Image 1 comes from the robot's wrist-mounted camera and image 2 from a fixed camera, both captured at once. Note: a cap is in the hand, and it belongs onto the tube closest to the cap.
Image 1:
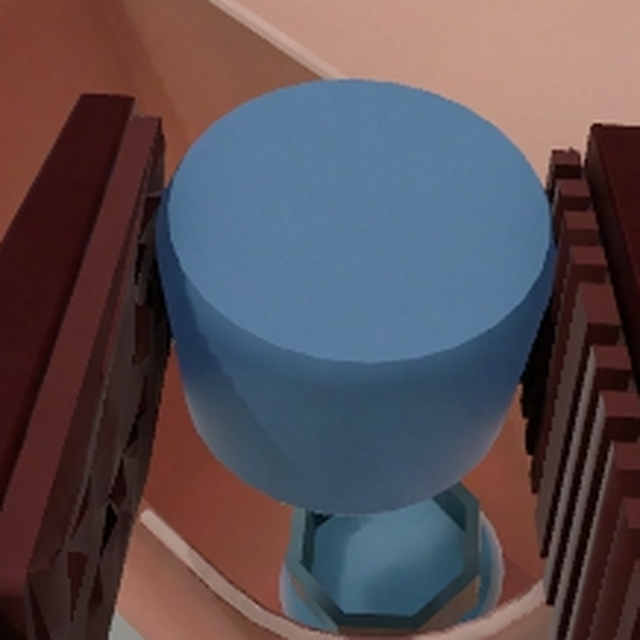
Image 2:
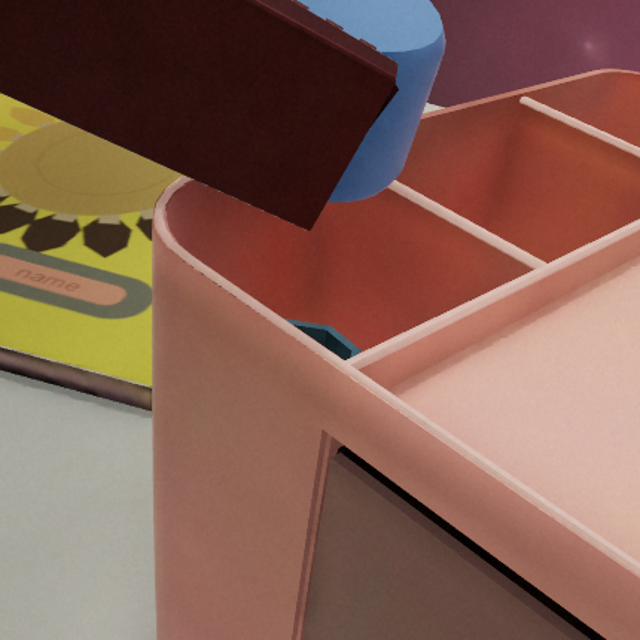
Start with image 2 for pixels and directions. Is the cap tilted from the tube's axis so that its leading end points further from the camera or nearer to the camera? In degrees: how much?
Further, 8°

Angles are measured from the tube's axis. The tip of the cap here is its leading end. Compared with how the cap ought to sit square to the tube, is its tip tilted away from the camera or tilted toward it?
Away from the camera

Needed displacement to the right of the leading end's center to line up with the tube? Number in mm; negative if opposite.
0.5
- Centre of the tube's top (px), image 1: [384, 534]
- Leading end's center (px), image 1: [347, 384]
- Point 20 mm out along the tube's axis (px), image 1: [368, 449]
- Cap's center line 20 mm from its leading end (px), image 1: [360, 217]
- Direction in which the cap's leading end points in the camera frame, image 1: [-0.06, 0.64, 0.77]
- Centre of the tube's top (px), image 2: [296, 354]
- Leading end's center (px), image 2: [307, 148]
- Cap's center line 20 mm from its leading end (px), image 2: [335, 2]
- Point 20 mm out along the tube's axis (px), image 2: [304, 239]
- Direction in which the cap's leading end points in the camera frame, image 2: [-0.30, 0.66, 0.69]
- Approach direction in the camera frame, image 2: [-0.19, 0.77, 0.61]
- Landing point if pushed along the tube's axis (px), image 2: [293, 351]
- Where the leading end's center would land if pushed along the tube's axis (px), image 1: [378, 539]

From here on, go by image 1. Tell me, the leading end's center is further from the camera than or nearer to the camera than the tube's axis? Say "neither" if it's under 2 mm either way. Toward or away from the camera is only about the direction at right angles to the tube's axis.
neither
